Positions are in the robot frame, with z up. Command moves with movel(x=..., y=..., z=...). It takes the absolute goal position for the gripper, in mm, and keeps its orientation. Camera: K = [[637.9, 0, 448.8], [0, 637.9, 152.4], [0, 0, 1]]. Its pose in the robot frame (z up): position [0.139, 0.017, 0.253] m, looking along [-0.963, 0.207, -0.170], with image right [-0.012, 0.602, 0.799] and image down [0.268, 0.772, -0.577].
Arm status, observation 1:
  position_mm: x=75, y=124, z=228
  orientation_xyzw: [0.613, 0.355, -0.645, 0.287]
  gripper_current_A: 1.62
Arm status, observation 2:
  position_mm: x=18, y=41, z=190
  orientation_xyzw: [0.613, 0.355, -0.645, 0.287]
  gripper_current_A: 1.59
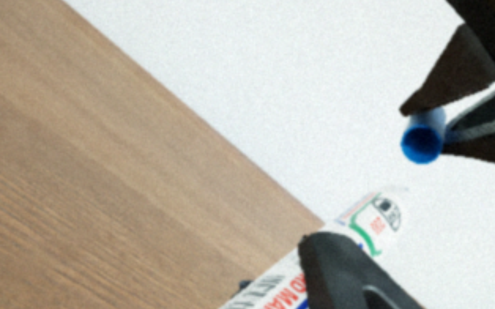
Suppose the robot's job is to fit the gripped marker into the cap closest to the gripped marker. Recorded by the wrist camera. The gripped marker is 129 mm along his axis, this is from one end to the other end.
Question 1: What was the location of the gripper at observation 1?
x=75, y=124, z=228
